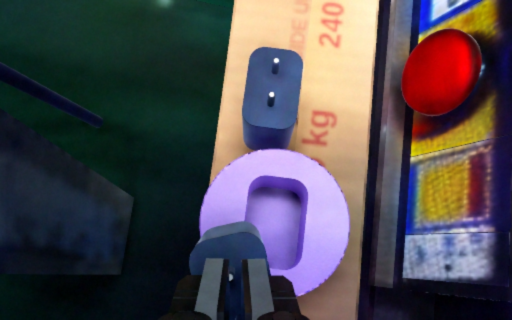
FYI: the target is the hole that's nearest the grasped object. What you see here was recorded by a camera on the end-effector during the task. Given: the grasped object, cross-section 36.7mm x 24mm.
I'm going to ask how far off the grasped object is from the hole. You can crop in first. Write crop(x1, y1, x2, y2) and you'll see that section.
crop(80, 70, 330, 320)
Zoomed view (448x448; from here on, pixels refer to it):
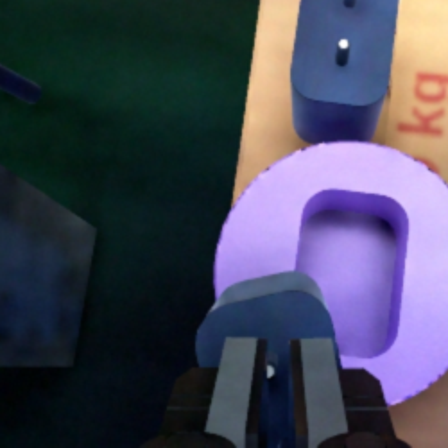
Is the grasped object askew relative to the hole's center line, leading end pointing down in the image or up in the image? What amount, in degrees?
10° up
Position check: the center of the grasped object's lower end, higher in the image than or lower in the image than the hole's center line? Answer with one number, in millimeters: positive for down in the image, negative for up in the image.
19.4
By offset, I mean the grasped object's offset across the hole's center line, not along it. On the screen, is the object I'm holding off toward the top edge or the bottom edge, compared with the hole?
bottom
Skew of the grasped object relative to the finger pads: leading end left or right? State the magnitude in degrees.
0°
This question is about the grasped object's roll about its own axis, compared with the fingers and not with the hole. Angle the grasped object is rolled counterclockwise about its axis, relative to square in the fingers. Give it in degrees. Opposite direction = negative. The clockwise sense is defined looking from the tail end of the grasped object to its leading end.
13
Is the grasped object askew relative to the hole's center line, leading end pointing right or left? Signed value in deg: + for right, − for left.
-1
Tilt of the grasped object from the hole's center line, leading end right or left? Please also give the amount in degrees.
1° left
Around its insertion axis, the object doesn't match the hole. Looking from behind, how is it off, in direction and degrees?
Counter-clockwise by 20°
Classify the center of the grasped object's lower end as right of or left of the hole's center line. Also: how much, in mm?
15.6 mm left
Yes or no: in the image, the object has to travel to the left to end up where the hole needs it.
No
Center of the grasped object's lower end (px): [280, 357]
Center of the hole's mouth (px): [349, 272]
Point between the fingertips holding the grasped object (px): [278, 413]
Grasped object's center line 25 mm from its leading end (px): [279, 378]
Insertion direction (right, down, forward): [-0.01, 0.21, 0.98]
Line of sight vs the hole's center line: 6°
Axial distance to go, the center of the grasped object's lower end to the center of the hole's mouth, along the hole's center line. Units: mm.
Hard to tell when looking along the axis: about 0 to 18 mm. A side view would help.
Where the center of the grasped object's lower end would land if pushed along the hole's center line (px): [281, 357]
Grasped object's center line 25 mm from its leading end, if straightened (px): [277, 356]
